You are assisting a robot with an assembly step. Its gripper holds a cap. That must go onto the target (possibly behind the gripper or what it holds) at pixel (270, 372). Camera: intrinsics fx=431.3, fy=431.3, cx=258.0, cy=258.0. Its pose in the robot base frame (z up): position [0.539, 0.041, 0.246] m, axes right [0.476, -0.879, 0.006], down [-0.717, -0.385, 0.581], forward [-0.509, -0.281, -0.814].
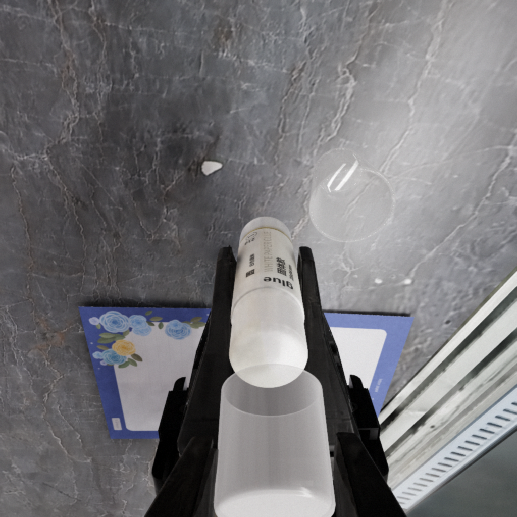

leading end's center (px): [271, 392]
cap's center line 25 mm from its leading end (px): [274, 499]
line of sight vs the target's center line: 50 deg
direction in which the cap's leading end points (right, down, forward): [0.00, -0.67, 0.74]
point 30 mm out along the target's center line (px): [274, 475]
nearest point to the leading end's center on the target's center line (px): [272, 411]
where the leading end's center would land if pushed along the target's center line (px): [270, 353]
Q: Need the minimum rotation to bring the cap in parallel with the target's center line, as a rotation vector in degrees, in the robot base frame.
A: [-3, 6, 0]
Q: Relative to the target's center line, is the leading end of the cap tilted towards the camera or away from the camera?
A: towards
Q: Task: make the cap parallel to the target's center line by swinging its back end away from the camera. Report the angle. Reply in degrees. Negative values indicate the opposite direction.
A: -7
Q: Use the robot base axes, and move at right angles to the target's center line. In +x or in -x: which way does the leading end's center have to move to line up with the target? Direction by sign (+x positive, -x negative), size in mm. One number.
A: -7.0
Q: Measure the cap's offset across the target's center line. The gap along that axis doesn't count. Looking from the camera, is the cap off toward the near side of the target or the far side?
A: Near side
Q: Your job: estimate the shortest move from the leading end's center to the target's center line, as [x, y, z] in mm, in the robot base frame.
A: [-7.0, -4.1, 0.0]
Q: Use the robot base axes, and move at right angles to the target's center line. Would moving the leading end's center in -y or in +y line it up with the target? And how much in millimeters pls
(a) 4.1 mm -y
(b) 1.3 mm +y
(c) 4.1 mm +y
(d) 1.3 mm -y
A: a
